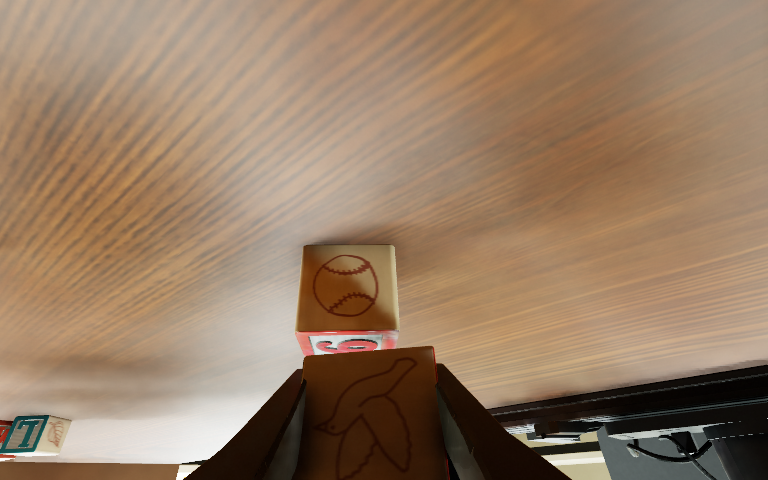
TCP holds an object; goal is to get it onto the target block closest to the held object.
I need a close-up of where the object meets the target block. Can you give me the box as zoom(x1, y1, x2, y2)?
zoom(240, 160, 560, 480)
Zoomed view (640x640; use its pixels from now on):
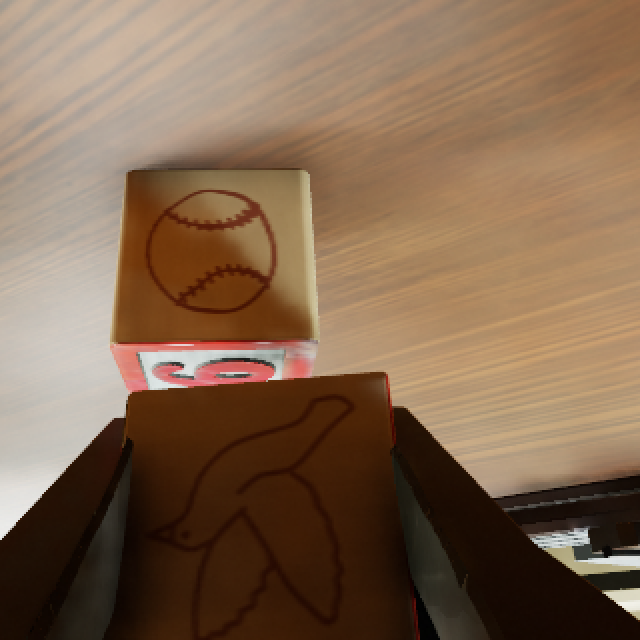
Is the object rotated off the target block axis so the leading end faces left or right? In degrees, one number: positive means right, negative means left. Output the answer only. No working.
+1
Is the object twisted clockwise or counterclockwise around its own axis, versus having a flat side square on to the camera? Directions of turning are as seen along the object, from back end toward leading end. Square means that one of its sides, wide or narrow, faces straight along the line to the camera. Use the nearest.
counterclockwise
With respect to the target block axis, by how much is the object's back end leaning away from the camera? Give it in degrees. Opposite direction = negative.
-7
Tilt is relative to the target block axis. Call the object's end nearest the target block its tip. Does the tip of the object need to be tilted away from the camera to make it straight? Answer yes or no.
no
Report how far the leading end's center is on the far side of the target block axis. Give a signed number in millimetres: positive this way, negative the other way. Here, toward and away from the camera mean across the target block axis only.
-15.8
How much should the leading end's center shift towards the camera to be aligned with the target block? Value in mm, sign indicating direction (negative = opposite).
-15.8
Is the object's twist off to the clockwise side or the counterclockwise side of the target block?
counterclockwise
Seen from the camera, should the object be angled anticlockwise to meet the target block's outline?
No
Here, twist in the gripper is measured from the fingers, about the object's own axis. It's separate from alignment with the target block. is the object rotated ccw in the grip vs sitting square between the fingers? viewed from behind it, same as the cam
yes
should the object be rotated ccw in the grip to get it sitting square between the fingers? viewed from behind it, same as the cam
no
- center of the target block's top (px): (217, 375)
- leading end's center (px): (273, 423)
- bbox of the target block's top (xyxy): [105, 340, 322, 404]
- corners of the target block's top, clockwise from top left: (105, 344), (322, 340), (307, 400), (131, 404)
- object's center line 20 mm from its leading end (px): (275, 597)
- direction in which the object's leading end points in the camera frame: [-0.03, -0.76, 0.65]
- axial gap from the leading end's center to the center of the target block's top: 11.4 mm
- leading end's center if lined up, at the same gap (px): (216, 452)
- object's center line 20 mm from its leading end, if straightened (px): (278, 600)
